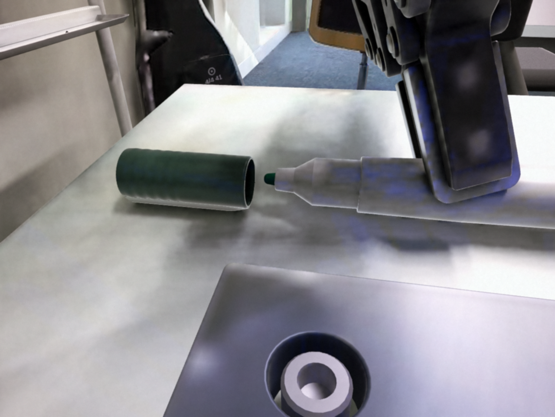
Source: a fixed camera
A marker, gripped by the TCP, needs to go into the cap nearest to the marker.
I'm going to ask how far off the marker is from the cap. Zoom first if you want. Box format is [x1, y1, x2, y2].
[190, 80, 340, 230]
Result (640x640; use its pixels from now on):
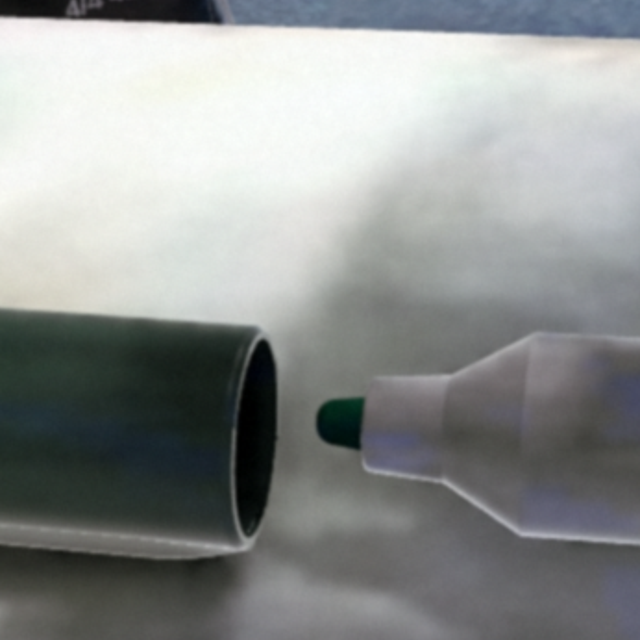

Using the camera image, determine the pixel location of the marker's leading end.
(316, 420)

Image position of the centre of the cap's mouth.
(256, 438)

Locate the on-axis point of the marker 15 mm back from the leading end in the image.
(514, 433)

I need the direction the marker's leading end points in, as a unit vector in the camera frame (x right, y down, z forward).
[-0.98, -0.08, 0.16]

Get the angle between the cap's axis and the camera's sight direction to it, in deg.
77.9

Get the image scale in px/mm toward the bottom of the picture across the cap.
13.2

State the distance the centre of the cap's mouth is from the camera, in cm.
12.7 cm

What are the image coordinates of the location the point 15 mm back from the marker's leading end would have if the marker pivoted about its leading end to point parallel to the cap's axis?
(514, 436)

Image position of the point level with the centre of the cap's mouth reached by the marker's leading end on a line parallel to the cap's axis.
(257, 416)

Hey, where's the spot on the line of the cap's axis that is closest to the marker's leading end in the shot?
(315, 443)

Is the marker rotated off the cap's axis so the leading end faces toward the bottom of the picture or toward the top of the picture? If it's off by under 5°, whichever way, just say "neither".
neither
